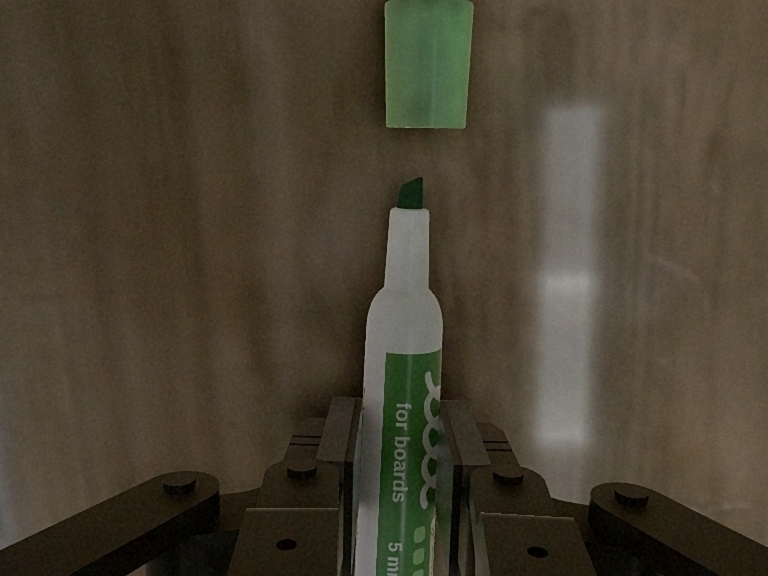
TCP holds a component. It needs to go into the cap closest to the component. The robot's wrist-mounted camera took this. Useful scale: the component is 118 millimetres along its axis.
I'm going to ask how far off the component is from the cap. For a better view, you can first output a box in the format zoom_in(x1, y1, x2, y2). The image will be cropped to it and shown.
zoom_in(300, 70, 540, 310)
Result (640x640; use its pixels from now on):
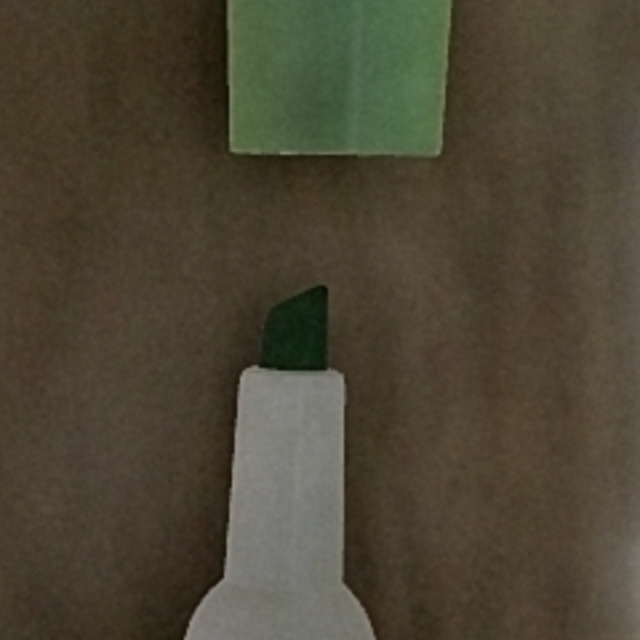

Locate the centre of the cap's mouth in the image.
(334, 153)

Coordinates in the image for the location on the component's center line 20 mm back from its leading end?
(295, 543)

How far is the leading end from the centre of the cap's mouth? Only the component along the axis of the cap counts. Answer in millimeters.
9.6 mm

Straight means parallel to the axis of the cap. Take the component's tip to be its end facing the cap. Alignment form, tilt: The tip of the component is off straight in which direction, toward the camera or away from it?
The tip is off straight by 3° away from the camera.

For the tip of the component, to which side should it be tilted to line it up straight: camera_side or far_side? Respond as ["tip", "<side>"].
["tip", "camera_side"]

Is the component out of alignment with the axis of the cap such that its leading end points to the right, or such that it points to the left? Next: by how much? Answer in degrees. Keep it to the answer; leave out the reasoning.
right, 1°

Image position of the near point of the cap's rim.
(335, 153)

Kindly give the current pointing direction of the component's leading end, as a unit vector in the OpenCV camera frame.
[0.04, -0.98, -0.18]

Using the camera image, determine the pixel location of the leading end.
(307, 283)

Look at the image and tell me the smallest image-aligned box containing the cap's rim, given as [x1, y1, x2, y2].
[270, 152, 399, 155]
